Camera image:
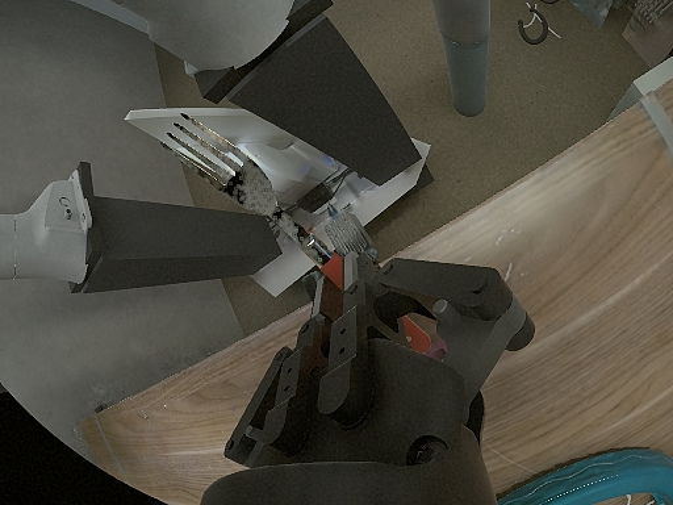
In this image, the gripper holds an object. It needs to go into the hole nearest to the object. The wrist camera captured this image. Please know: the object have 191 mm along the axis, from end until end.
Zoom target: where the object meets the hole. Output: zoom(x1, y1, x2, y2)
zoom(350, 280, 490, 420)
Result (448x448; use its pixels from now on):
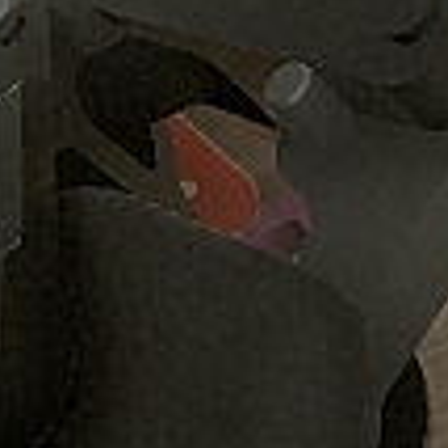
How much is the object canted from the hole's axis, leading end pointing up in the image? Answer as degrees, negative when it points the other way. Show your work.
Leading end at (238, 226)
10 mm back along its center line: (208, 199)
If it were straight, that would be at (208, 197)
The difference has a component of 0.9 px down in the image
At about 5.14 px/mm, that's 0.9 / 5.14 = 0.2 mm
Its rear end leans asin(0.2 / 10) = 1° that way, so its leading end points up in the image
Final answer: 1
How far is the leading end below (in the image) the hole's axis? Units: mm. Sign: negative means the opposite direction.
0.1
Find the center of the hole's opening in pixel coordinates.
(268, 254)
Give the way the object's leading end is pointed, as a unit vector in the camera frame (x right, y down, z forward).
[0.71, 0.67, 0.24]
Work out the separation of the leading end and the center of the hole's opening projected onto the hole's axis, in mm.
11.7
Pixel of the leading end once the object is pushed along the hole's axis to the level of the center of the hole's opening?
(270, 257)
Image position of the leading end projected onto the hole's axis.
(235, 222)
